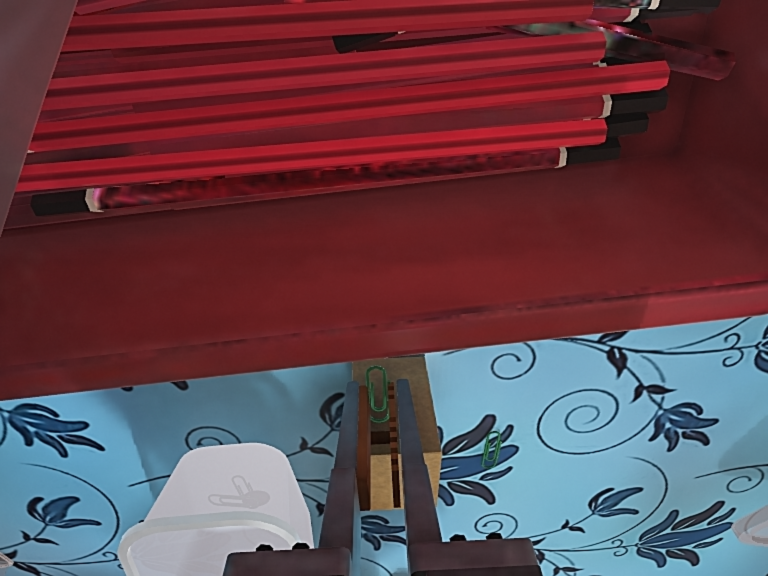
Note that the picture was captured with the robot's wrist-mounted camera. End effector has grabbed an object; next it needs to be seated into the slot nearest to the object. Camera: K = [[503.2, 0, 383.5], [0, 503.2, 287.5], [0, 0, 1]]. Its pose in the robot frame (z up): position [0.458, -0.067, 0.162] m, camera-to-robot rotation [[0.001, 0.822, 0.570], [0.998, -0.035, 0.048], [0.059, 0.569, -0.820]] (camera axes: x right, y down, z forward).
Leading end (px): (379, 421)
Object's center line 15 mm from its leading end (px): (378, 394)
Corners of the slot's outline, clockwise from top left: (362, 432), (397, 430), (398, 443), (363, 444)
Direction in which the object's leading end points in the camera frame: [0.01, 0.78, 0.62]
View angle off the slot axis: 38.7°
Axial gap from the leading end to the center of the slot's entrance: 6 mm
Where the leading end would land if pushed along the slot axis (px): (379, 433)
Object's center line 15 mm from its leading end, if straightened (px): (378, 392)

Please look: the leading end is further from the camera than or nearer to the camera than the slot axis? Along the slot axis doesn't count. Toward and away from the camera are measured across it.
Further

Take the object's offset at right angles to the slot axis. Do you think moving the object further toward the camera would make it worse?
No

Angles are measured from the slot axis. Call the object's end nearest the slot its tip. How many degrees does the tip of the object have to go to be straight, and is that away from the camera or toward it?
3.8°, toward the camera

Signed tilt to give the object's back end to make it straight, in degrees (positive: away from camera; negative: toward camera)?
+3.8°

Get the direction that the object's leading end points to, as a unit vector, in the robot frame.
[1.00, 0.01, -0.07]

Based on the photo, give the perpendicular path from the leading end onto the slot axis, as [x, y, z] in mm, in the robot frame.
[0.0, 0.3, 1.9]

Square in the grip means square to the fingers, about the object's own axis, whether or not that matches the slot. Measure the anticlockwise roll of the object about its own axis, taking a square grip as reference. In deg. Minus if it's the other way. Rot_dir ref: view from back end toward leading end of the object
-1.4

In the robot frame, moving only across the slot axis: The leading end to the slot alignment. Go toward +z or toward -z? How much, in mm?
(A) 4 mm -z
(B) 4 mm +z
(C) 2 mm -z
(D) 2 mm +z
D

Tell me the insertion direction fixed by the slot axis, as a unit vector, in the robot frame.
[1.00, 0.00, 0.00]
